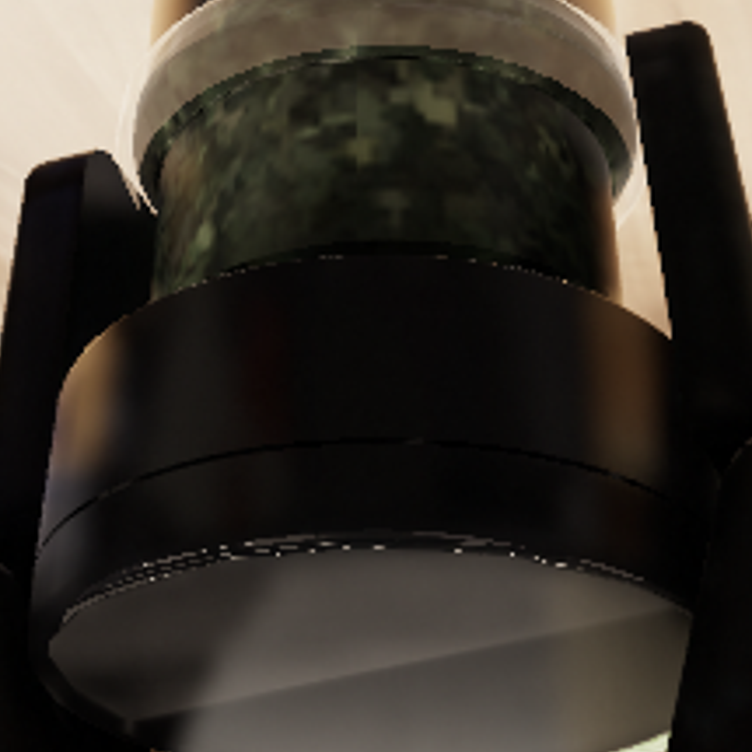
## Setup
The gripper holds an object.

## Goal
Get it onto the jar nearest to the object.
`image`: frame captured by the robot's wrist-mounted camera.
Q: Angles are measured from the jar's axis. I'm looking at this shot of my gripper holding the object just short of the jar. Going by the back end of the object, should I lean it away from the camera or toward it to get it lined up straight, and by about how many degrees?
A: Away from the camera, 5°
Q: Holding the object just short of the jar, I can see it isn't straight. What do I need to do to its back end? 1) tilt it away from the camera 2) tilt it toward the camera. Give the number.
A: 1
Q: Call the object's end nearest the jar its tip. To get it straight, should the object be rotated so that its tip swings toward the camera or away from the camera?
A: Toward the camera
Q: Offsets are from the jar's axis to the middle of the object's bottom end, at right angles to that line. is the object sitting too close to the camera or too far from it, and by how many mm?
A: too close to the camera, 8.5 mm
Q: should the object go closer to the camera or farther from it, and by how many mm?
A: farther from the camera, 8.5 mm
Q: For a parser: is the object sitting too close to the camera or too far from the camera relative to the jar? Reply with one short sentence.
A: It is too close to the camera.
